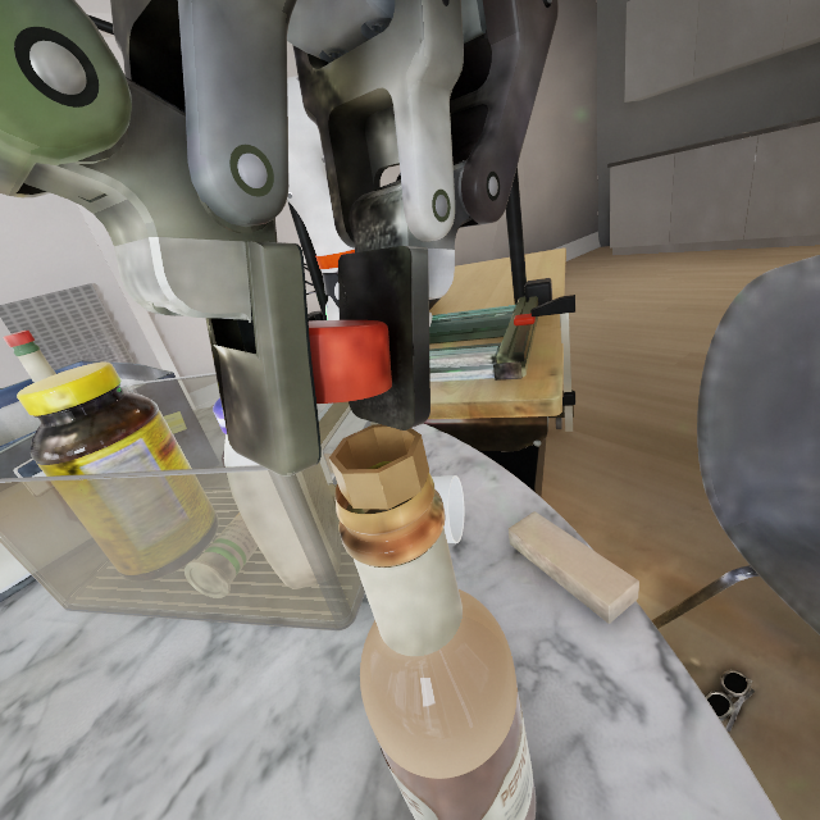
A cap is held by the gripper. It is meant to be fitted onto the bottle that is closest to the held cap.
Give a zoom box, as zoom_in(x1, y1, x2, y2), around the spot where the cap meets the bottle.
zoom_in(220, 300, 460, 540)
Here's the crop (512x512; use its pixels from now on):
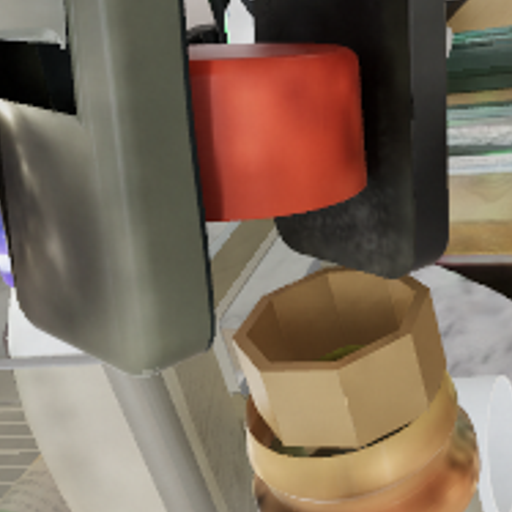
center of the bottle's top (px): (331, 312)
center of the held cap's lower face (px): (242, 189)
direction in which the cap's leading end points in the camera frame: [0.02, 0.96, 0.27]
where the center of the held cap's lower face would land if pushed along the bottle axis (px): (286, 325)
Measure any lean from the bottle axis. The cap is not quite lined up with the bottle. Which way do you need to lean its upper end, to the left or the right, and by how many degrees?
To the left, 13.2°
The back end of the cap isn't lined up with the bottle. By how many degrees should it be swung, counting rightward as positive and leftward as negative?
-13.2°
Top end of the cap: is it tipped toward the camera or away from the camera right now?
away
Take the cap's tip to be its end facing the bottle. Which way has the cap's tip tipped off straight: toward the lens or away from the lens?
Toward the lens, by 8.6°.
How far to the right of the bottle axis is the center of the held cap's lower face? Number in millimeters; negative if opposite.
-5
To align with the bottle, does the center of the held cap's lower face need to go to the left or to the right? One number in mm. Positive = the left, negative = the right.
-5
